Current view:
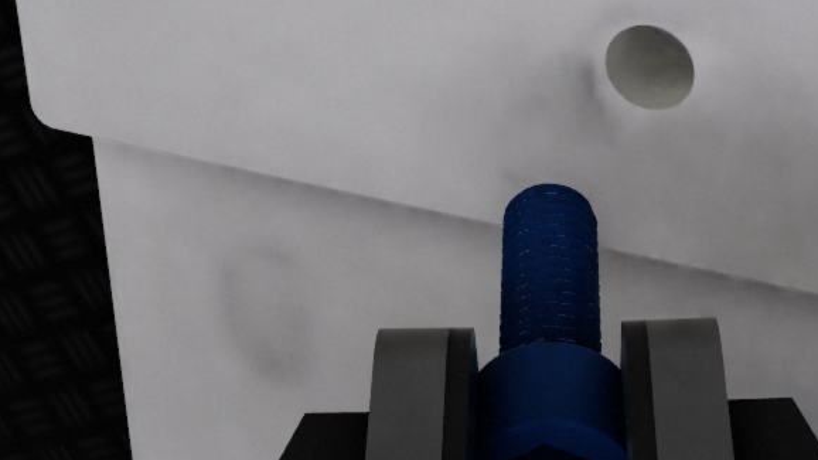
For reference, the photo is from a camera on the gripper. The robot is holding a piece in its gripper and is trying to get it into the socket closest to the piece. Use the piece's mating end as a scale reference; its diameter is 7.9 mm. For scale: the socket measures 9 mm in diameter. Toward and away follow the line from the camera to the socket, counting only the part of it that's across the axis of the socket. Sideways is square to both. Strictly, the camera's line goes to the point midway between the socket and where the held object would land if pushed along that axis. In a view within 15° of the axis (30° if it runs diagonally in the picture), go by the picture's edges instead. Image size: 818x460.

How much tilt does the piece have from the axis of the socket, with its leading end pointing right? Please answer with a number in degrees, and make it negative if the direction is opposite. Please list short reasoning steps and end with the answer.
Leading end at (550, 218)
20 mm back along its center line: (550, 397)
If it were straight, that would be at (453, 349)
The difference has a component of 107.4 px right
At about 13.37 px/mm, that's 107.4 / 13.37 = 8.0 mm
Its tail end leans asin(8.0 / 20) = 24° that way, so its leading end points left
So: -24

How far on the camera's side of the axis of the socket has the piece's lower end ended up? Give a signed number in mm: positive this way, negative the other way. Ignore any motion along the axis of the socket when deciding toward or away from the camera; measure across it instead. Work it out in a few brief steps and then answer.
Leading end at (550, 218), socket at (649, 68)
Gap along the axis ≈ 27.2 mm
Pushed straight in, it lands at (650, 84)
Its miss has a component of 11.5 px farther from the camera
Scale that way ≈ 8.7 px/mm
Offset = 11.5 / 8.7 = 1.3 mm
So: -1.3

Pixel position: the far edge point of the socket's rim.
(625, 99)

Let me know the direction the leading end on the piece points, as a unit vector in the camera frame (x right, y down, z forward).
[-0.01, -0.60, 0.80]

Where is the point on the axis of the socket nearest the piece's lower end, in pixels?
(548, 201)
